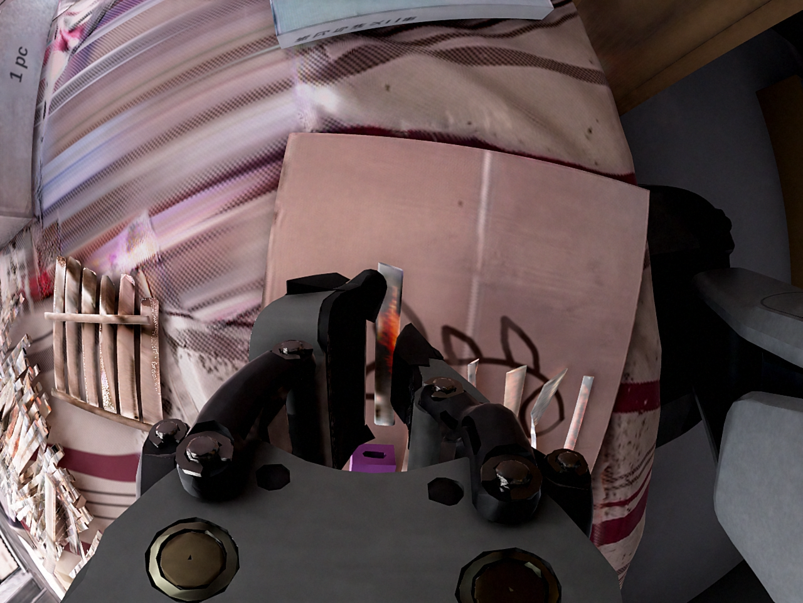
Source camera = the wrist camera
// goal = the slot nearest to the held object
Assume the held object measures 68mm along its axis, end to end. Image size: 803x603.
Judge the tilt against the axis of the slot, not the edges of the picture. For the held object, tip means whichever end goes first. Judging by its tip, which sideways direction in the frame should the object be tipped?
Left
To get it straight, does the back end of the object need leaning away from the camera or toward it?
Toward the camera
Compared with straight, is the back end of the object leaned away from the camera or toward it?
Away from the camera
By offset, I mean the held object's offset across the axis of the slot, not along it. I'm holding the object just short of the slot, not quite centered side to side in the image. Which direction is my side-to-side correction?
Leftward.
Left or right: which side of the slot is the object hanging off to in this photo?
right
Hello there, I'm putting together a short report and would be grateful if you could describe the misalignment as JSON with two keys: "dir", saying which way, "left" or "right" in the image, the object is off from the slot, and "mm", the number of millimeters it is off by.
{"dir": "right", "mm": 1.8}
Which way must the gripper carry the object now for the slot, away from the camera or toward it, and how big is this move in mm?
Toward the camera, 10.4 mm.
